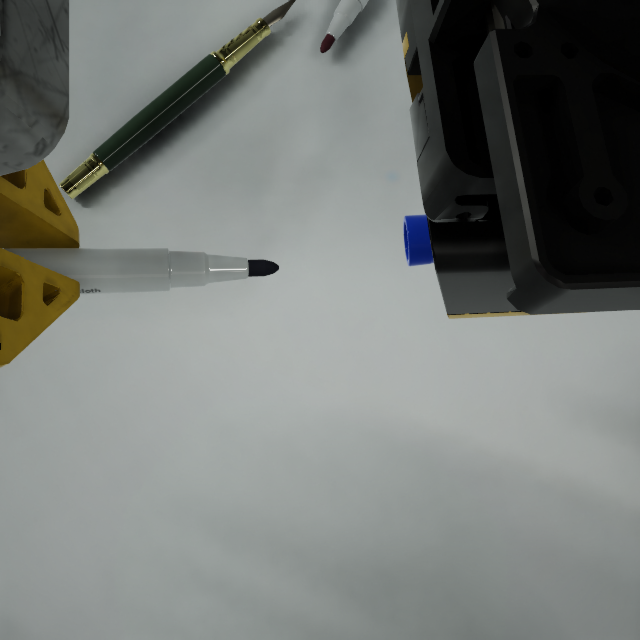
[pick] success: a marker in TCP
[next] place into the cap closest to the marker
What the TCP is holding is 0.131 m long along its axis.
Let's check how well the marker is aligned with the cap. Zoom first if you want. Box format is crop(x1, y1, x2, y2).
crop(170, 20, 520, 370)
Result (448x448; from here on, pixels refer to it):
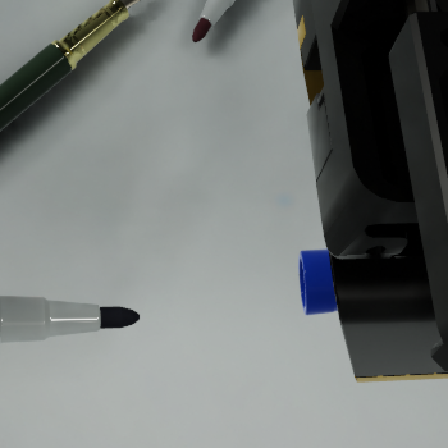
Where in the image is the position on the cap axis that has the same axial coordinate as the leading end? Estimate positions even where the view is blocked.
[139, 298]
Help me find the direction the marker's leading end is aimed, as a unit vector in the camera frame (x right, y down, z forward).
[0.97, -0.04, 0.22]
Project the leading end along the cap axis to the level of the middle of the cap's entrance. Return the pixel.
[305, 301]
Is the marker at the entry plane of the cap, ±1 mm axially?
No
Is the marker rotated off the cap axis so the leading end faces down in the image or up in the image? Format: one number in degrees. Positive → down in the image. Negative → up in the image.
4
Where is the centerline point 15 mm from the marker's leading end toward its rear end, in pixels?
[68, 318]
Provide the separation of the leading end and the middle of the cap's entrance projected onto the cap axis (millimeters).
35.1
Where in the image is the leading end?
[139, 316]
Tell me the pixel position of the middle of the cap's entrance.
[302, 283]
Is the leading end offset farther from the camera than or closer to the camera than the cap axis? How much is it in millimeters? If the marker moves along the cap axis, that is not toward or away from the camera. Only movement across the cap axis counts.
Unclear from this view: somewhere between 10.0 mm closer and 4.0 mm farther. A closer look or another angle would help.
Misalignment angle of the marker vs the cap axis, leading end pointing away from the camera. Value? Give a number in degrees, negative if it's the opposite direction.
15
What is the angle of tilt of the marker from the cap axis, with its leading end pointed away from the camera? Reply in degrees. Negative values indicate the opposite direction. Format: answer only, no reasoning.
15
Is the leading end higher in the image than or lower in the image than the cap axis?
Lower
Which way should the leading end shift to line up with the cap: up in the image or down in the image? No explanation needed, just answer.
Up
